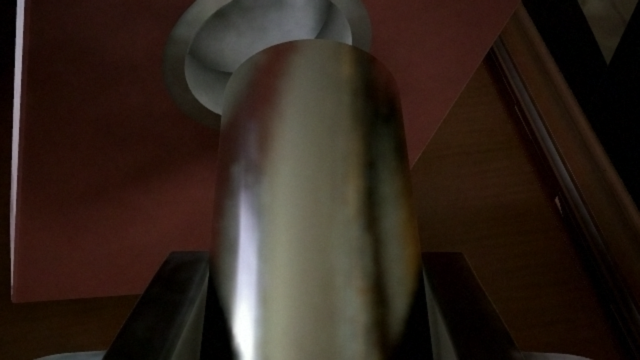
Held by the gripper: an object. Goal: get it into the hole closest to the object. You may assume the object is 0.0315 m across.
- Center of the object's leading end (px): [312, 107]
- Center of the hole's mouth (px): [270, 60]
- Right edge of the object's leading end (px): [399, 91]
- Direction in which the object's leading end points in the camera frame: [-0.02, -0.79, 0.62]
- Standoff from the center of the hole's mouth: 15.3 mm
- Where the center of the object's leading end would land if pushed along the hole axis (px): [290, 51]
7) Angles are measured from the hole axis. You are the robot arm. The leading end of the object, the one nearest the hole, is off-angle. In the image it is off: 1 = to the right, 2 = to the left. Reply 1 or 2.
1
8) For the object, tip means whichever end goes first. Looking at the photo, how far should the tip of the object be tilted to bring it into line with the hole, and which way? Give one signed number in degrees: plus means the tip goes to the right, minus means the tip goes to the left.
-15°
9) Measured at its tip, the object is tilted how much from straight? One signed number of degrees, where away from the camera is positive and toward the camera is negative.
+4°
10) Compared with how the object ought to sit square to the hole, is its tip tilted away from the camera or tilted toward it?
Away from the camera
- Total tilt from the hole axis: 15 degrees
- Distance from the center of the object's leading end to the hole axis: 4.1 mm
